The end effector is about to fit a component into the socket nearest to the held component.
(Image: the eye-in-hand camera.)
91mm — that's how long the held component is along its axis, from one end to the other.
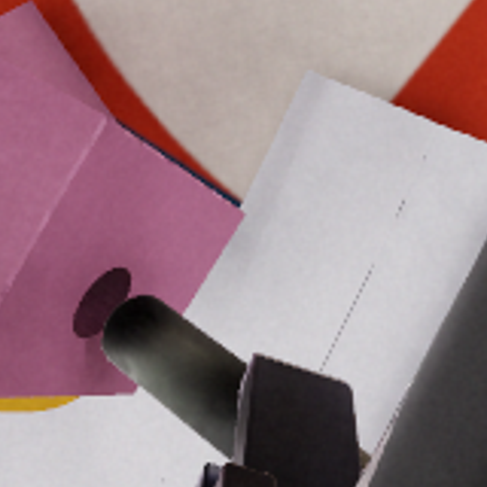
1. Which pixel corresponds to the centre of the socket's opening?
(102, 303)
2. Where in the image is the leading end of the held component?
(120, 318)
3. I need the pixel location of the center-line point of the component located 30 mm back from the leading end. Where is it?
(230, 405)
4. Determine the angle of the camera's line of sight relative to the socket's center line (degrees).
63°
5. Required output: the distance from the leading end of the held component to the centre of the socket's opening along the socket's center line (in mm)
4 mm
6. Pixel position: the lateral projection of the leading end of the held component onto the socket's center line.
(118, 314)
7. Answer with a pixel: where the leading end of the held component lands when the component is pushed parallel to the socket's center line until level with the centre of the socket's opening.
(104, 307)
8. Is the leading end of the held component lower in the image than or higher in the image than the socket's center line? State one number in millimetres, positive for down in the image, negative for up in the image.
0
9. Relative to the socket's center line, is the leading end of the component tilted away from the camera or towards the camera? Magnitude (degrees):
away, 9°
